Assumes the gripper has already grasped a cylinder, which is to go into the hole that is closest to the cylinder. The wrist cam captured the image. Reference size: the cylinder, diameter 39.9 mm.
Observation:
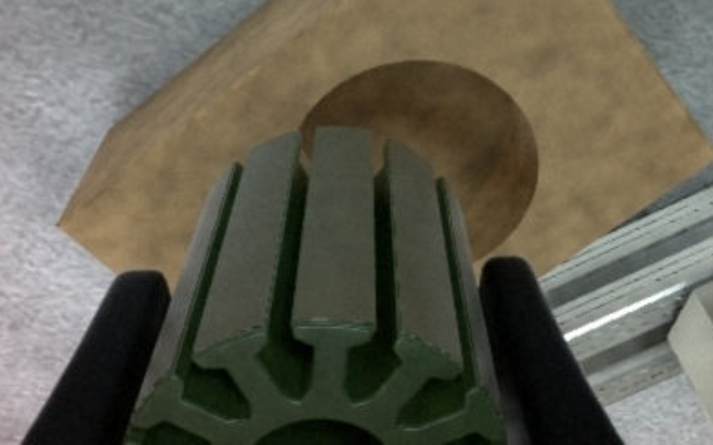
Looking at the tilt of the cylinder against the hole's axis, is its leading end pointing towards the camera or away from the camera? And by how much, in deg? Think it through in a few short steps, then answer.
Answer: If it were straight, the cylinder would be seen about 35° from end-on
It's seen about 34° from end-on
Its rear end leans 35 - 34 = 1° towards the camera, so its leading end points away from the camera
Answer: 1 degree away

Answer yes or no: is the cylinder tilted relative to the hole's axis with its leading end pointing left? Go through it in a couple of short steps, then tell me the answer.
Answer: Leading end at (333, 243)
30 mm back along its center line: (324, 389)
If it were straight, that would be at (332, 394)
The difference has a component of 7.1 px left
At about 8.58 px/mm, that's 7.1 / 8.58 = 0.8 mm
Its rear end leans asin(0.8 / 30) = 2° that way, so its leading end points right
Answer: No

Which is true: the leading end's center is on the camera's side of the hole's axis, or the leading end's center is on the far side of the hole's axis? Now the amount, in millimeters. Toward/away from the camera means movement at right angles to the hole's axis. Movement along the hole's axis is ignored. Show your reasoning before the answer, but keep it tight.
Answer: Leading end at (333, 243), hole at (414, 176)
Gap along the axis ≈ 20.6 mm
Pushed straight in, it lands at (334, 173)
Its miss has a component of 9.9 px towards the camera
Scale that way ≈ 4.93 px/mm
Offset = 9.9 / 4.93 = 2.0 mm
Answer: 2.0 mm to the camera's side

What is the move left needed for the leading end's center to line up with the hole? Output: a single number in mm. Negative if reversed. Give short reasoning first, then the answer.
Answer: Leading end at (333, 243), hole at (414, 176)
Gap along the axis ≈ 20.6 mm
Pushed straight in, it lands at (334, 173)
Its miss has a component of 79.8 px left
Scale that way ≈ 5.73 px/mm
Offset = 79.8 / 5.73 = 13.9 mm
Answer: -13.9

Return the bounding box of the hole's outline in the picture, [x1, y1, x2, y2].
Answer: [286, 60, 538, 279]

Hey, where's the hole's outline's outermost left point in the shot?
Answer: (286, 187)

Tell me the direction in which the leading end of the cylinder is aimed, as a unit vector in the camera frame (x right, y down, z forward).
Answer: [-0.07, -0.39, 0.92]

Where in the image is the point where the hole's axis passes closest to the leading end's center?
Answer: (425, 246)
